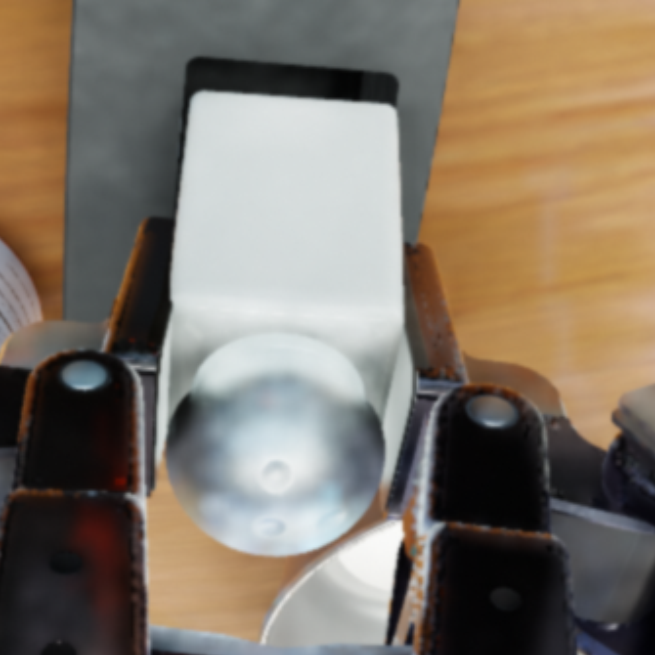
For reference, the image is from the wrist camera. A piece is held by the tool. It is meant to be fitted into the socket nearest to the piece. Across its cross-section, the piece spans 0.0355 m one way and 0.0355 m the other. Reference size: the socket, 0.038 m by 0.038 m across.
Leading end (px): (287, 186)
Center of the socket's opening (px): (282, 164)
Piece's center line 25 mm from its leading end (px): (284, 263)
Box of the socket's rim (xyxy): [170, 55, 400, 261]
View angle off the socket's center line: 24°
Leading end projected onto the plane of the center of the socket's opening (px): (285, 177)
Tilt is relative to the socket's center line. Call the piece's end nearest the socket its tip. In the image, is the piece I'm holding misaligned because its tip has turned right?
Yes
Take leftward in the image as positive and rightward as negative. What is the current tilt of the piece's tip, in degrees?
-6°
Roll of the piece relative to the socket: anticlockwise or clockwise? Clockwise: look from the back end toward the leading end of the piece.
Anticlockwise
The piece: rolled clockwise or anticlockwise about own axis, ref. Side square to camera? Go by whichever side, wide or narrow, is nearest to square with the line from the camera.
Clockwise
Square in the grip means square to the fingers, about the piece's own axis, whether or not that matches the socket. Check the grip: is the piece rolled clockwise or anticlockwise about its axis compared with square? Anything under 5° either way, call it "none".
none
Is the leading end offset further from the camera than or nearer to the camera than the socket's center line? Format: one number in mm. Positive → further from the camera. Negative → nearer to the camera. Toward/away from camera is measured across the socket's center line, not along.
+2.6
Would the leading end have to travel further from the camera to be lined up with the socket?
No
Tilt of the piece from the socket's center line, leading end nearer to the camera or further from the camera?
Nearer
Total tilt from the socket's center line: 6°
